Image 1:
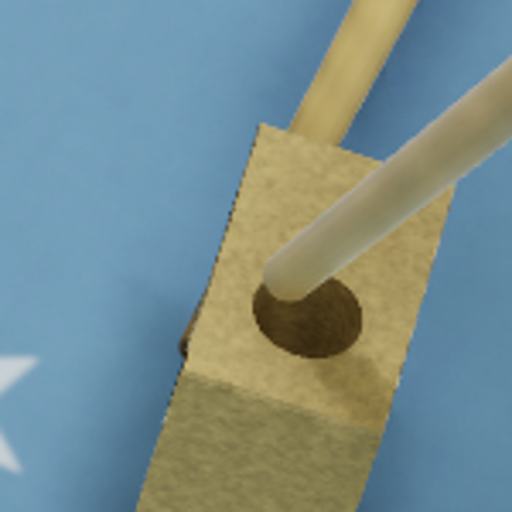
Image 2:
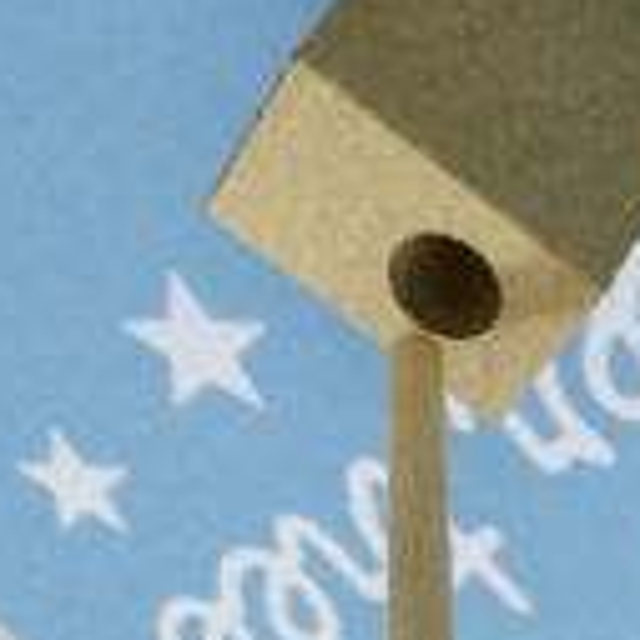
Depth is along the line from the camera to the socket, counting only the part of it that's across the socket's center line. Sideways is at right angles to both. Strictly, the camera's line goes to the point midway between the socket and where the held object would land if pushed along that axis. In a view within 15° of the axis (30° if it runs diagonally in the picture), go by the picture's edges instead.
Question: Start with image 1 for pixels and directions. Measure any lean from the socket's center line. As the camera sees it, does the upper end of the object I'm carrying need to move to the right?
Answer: No
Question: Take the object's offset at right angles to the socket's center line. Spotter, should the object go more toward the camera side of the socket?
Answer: No
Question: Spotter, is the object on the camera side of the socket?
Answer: Yes
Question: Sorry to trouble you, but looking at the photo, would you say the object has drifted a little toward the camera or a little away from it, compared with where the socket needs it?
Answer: toward
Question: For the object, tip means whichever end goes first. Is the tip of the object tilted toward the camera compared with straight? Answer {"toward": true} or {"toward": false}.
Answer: {"toward": false}
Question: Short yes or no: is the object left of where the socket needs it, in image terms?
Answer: Yes
